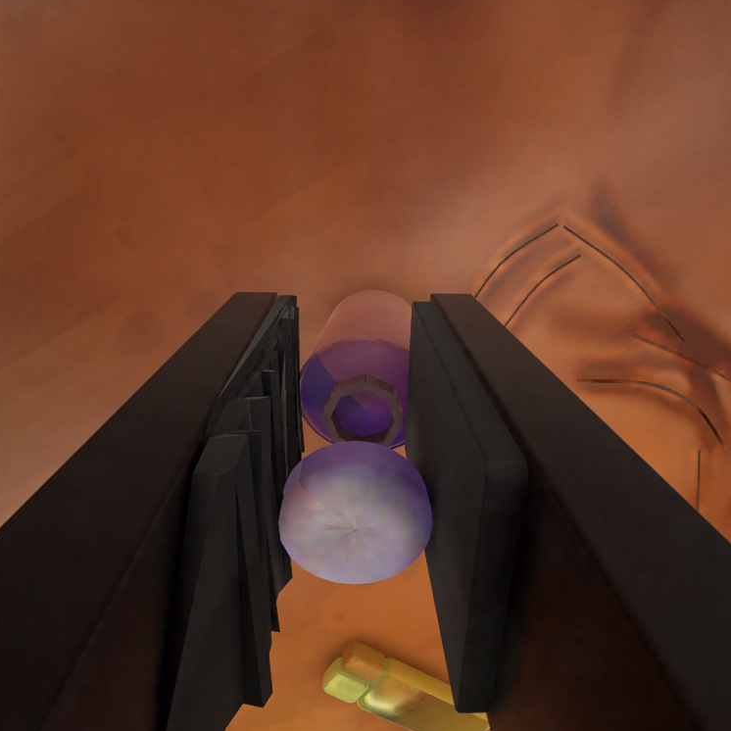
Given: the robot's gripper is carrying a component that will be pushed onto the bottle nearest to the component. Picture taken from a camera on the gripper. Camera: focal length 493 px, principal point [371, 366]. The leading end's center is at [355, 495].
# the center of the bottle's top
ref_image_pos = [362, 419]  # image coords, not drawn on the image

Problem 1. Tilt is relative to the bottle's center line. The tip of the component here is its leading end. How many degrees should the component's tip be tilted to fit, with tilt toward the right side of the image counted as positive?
4.7°
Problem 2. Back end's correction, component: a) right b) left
b
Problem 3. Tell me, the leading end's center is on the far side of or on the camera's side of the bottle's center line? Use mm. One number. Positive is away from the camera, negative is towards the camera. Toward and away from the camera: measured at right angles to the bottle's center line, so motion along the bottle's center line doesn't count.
+0.1
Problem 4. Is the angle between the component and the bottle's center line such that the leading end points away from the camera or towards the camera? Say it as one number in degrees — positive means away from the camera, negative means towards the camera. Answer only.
+4.4
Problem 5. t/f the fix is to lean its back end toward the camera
false
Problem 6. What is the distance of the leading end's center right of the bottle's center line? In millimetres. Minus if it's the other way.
+0.5
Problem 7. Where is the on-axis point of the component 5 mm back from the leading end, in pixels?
[355, 517]
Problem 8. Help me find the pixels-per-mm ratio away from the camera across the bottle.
5.4
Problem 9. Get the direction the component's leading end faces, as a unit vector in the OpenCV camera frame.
[-0.04, -0.28, 0.96]
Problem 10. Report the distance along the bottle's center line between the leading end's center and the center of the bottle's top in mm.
21.0 mm
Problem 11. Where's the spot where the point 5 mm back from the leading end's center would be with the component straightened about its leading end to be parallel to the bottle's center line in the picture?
[351, 520]
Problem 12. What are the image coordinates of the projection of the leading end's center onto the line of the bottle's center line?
[351, 493]
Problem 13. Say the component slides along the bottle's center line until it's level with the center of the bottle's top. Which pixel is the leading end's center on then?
[365, 420]
